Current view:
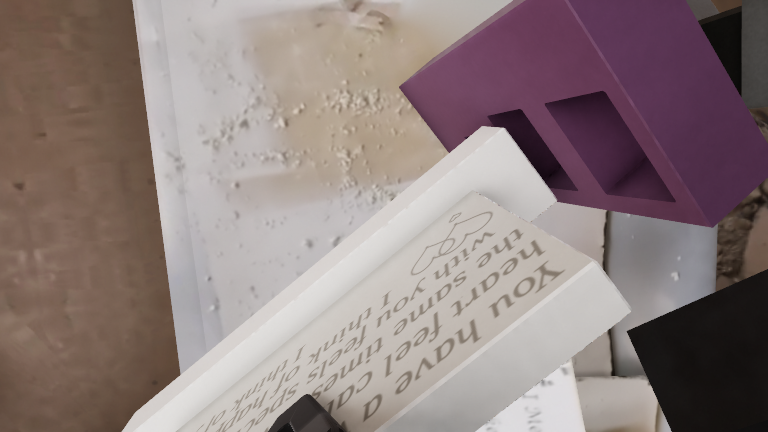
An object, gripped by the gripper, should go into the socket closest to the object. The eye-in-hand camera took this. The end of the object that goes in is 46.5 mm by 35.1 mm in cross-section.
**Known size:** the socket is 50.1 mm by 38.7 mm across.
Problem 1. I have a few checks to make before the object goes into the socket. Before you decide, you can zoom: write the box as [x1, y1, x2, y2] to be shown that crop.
[260, 42, 650, 432]
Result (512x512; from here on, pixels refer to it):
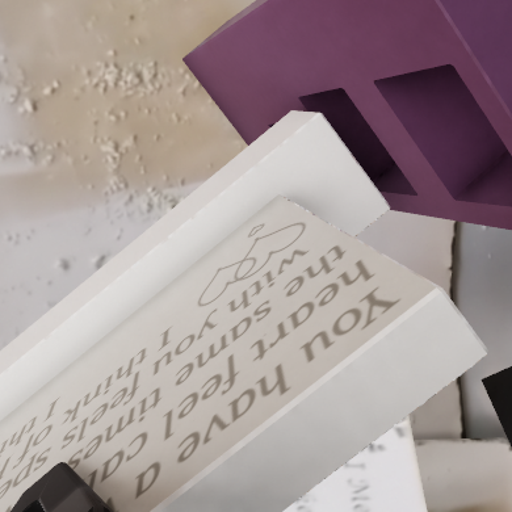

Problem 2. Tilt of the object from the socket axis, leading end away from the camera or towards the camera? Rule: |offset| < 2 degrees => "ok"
towards

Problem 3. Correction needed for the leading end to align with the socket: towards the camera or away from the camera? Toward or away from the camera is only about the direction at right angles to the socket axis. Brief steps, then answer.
Leading end at x=340, y=156, socket at x=354, y=143
Gap along the axis ≈ 6.5 mm
Pushed straight in, it lands at x=352, y=145
Its miss has a component of 3.4 px away from the camera
Scale that way ≈ 1.0 px/mm
Offset = 3.4 / 1.0 = 3.4 mm
=> towards
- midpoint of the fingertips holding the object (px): x=77, y=503
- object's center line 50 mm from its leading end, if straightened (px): x=245, y=238
